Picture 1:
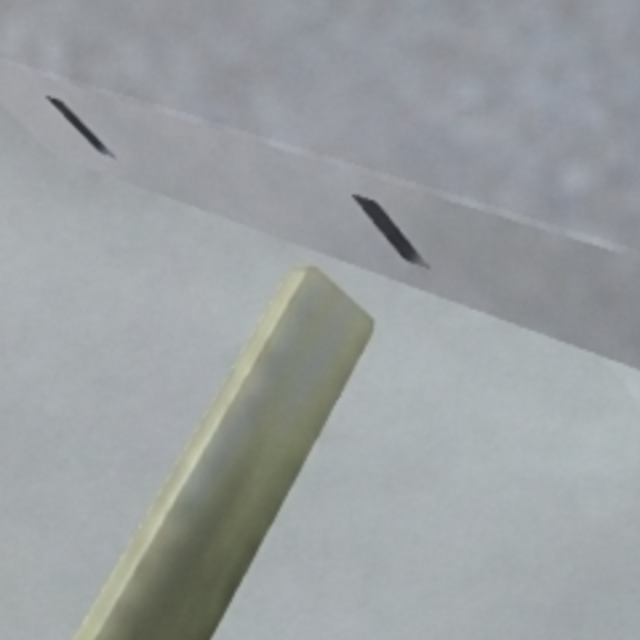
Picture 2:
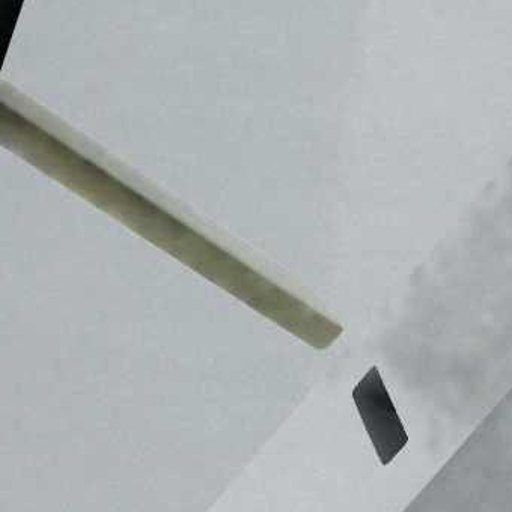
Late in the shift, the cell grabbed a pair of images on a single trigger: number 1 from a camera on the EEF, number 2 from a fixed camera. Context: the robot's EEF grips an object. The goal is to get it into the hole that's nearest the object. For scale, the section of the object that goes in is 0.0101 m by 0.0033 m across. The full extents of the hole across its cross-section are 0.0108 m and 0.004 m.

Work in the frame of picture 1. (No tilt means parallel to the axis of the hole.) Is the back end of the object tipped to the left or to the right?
right
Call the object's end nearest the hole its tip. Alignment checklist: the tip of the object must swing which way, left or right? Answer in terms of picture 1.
right
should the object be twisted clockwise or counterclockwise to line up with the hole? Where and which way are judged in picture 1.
clockwise
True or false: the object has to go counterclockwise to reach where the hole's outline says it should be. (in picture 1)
False.
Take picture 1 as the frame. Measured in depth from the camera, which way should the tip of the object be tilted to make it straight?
Toward the camera
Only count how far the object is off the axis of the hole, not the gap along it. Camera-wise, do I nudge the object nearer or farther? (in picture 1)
farther
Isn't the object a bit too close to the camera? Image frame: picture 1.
Yes
